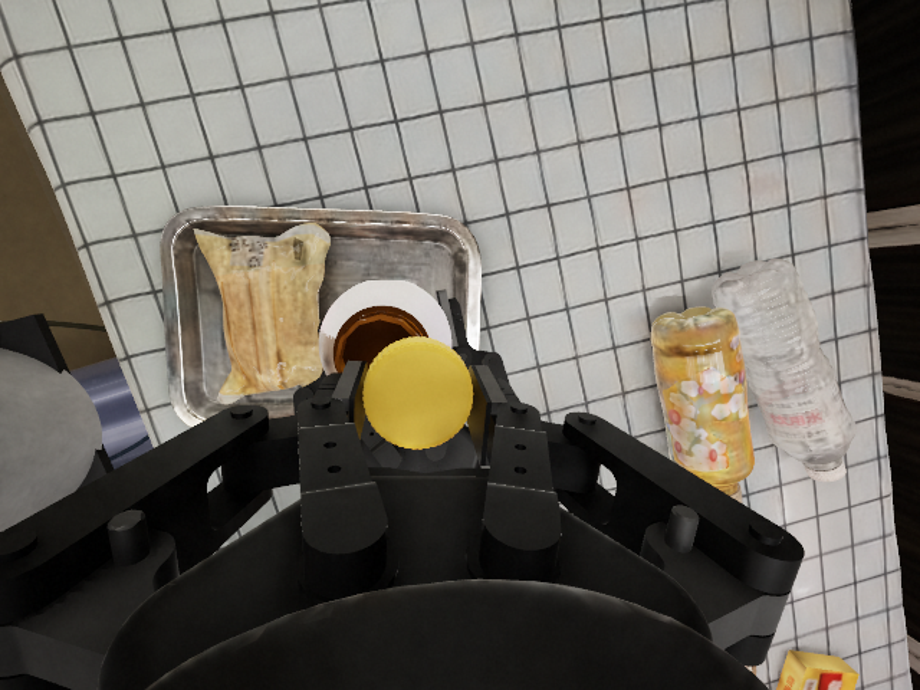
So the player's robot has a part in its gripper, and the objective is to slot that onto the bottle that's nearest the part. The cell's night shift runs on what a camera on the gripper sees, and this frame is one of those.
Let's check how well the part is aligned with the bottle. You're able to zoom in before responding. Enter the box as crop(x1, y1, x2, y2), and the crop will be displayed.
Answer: crop(230, 270, 530, 570)
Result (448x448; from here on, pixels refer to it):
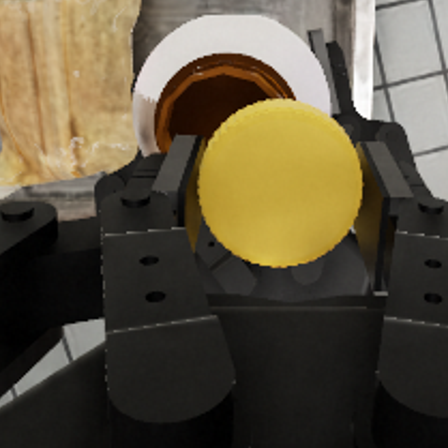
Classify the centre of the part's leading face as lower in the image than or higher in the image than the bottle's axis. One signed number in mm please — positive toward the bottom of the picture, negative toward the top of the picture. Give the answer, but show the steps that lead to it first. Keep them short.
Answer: Leading end at (280, 176), bottle at (224, 134)
Gap along the axis ≈ 4.6 mm
Pushed straight on, it lands at (280, 172)
Its miss has a component of 38.3 px toward the bottom of the picture
Scale that way ≈ 3.8 px/mm
Offset = 38.3 / 3.8 = 10.1 mm
=> 10.1
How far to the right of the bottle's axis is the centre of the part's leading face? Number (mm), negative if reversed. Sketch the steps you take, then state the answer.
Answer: Leading end at (280, 176), bottle at (224, 134)
Gap along the axis ≈ 4.6 mm
Pushed straight on, it lands at (280, 172)
Its miss has a component of 55.0 px right
Scale that way ≈ 3.91 px/mm
Offset = 55.0 / 3.91 = 14.1 mm
=> 14.1
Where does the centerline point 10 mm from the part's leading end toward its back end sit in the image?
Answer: (281, 186)
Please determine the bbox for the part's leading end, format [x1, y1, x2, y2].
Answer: [200, 98, 357, 251]
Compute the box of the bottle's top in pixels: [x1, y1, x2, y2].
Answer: [156, 68, 291, 199]
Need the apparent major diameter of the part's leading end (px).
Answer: 158 px
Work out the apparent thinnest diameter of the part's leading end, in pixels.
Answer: 152 px
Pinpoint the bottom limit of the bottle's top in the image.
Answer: (226, 199)
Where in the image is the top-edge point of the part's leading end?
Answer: (279, 98)
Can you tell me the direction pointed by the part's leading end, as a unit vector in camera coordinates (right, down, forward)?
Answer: [-0.12, -0.14, 0.98]
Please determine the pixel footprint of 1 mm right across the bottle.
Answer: 4.0
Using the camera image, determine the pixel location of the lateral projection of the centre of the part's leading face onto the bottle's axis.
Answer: (223, 138)
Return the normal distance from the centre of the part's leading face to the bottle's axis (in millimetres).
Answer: 17.3 mm
